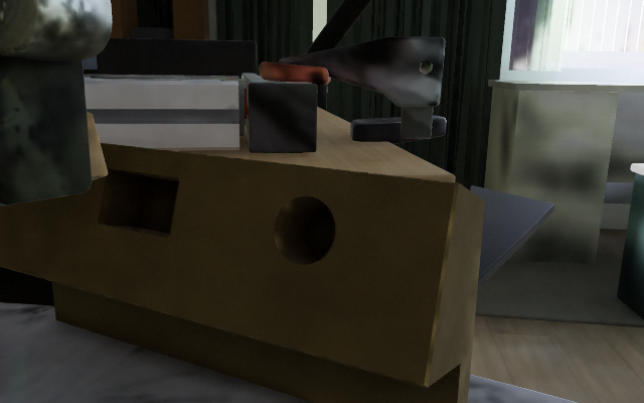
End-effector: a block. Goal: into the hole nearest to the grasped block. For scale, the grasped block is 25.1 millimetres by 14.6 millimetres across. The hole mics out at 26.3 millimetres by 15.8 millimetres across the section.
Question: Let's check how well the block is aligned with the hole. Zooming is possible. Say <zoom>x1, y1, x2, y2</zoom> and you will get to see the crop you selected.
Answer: <zoom>0, 40, 280, 320</zoom>
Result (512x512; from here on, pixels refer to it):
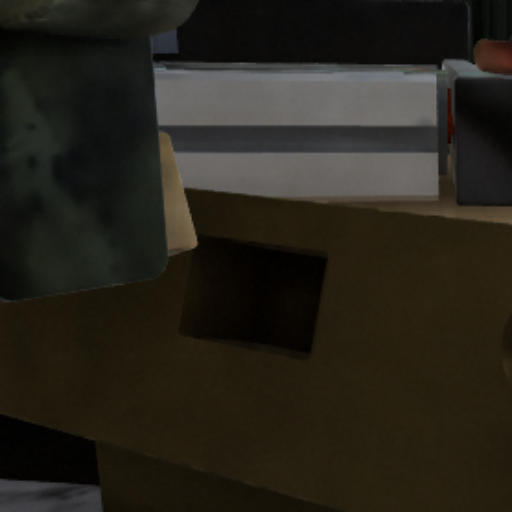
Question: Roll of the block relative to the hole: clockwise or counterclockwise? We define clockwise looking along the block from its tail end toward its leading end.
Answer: Counterclockwise
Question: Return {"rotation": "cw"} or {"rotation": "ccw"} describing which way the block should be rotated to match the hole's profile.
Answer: {"rotation": "cw"}
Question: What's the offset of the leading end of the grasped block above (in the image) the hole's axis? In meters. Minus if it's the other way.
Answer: 0.0076
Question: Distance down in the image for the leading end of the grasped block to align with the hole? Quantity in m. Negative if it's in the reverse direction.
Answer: 0.0076
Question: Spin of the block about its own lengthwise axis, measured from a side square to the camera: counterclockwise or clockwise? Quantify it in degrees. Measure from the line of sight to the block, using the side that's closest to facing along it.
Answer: 11.4° counterclockwise
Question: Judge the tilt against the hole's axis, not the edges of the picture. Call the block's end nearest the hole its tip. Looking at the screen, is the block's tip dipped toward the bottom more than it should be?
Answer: No
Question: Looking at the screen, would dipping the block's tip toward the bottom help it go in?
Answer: Yes
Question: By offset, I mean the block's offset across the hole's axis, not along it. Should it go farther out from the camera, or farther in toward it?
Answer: Farther in toward the camera, 1.6 mm.
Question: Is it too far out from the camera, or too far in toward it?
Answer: Too far out from the camera, 1.6 mm.
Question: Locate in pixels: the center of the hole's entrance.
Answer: (250, 294)
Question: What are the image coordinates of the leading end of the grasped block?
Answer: (119, 214)
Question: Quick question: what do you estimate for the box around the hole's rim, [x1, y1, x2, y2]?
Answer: [177, 233, 328, 361]
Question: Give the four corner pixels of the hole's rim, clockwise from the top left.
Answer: (196, 233), (328, 251), (309, 361), (177, 334)
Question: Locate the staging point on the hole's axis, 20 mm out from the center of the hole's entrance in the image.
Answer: (138, 277)
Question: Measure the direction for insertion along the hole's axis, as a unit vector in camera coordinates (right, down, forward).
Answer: [0.43, 0.11, 0.90]
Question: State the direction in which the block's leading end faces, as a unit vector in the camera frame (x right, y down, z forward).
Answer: [0.44, -0.13, 0.89]
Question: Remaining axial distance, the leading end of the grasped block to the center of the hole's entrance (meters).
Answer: 0.0234 m
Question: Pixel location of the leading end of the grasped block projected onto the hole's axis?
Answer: (116, 274)
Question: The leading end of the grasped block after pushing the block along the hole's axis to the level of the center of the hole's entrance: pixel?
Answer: (252, 243)
